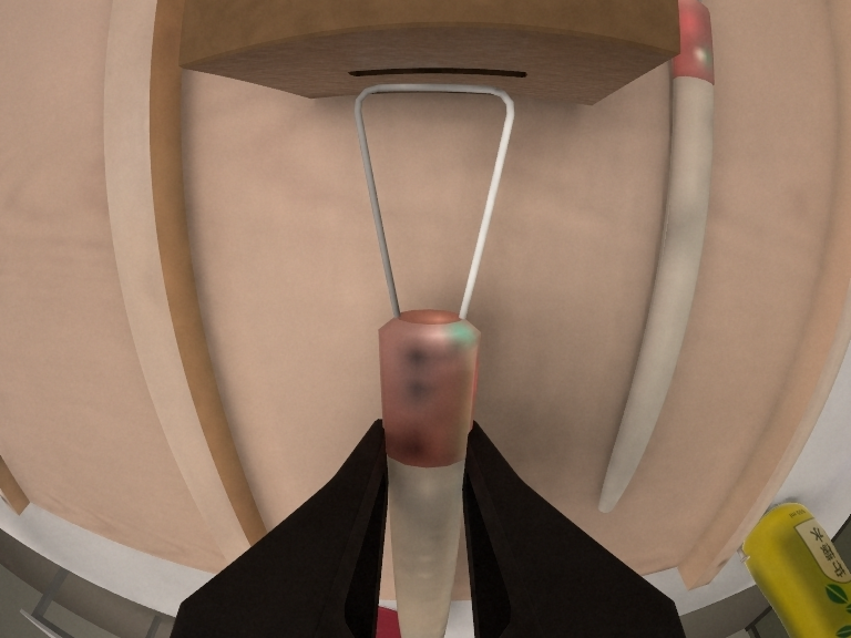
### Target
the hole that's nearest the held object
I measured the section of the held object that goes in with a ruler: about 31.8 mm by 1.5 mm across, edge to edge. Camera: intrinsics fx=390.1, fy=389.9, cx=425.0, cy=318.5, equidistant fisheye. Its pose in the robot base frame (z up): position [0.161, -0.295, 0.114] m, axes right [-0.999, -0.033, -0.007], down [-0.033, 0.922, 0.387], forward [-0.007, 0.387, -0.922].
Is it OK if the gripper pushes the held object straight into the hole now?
No. Turn the held object 9° anticlockwise, as seen from its tail end. Then push it straight in.
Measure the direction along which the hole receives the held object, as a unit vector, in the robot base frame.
[0.00, -1.00, 0.00]
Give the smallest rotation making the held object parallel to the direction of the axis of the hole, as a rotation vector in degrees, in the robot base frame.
[0, 0, -1]
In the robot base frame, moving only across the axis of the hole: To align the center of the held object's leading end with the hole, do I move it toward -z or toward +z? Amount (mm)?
+z, 1.2 mm
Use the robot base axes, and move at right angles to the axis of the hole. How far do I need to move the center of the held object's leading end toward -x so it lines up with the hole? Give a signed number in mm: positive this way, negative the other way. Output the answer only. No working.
0.1
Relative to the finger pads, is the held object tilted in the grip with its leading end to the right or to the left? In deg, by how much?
0°
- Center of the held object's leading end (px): (434, 83)
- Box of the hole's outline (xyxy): [345, 71, 528, 77]
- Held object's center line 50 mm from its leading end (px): (430, 319)
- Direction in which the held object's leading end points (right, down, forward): [0.01, -0.92, -0.39]
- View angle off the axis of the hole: 76°
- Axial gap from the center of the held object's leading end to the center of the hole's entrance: 2.5 mm
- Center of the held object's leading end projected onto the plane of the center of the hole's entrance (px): (435, 72)
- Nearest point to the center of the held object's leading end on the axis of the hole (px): (435, 82)
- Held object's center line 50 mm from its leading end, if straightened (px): (426, 319)
